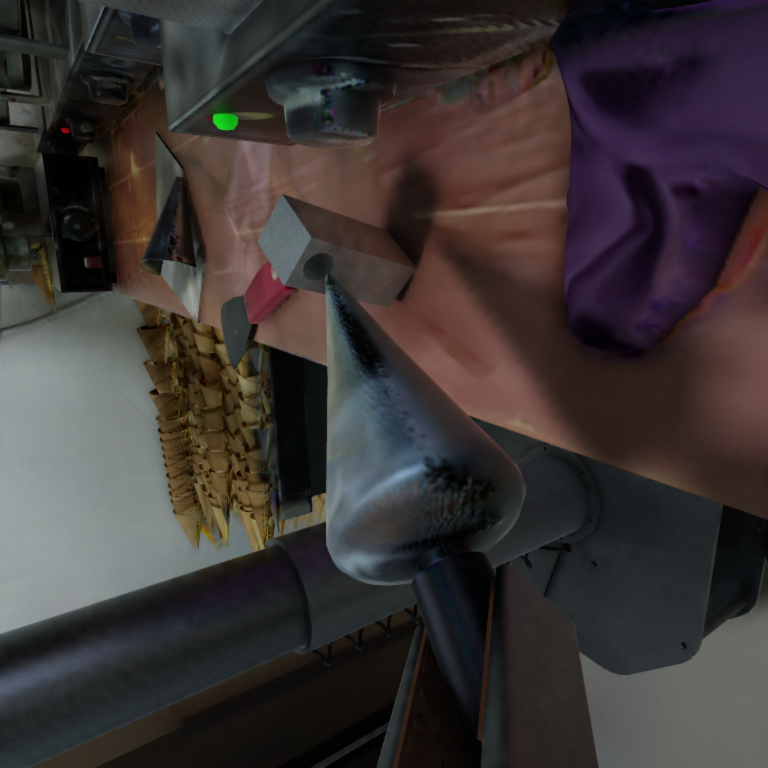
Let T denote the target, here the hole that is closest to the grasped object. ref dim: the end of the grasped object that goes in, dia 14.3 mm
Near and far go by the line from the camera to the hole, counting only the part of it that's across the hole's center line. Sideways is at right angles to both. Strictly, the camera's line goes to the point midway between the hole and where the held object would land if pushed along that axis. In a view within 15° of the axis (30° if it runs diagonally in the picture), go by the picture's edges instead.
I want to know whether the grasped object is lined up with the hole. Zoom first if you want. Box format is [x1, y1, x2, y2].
[260, 260, 370, 370]
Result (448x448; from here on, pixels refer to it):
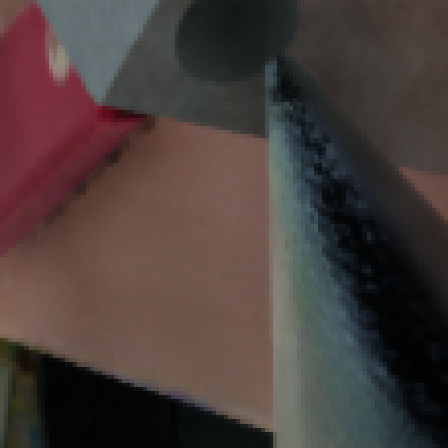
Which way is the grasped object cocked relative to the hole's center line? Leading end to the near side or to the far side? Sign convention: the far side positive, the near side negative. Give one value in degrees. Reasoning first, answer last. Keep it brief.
If it were straight, the grasped object would be seen about 46° from end-on
It's seen about 36° from end-on
Its rear end leans 46 - 36 = 10° to the near side, so its leading end points to the far side
Answer: 10
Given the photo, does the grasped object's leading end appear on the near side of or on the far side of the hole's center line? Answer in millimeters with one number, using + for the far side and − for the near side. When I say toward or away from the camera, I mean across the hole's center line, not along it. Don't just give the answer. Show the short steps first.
Leading end at (278, 58), hole at (238, 29)
Gap along the axis ≈ 2.9 mm
Pushed straight in, it lands at (268, 43)
Its miss has a component of 28.7 px to the far side
Scale that way ≈ 5.98 px/mm
Offset = 28.7 / 5.98 = 4.8 mm
Answer: 4.8
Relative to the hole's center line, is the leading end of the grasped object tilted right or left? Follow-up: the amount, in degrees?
Right, 7°
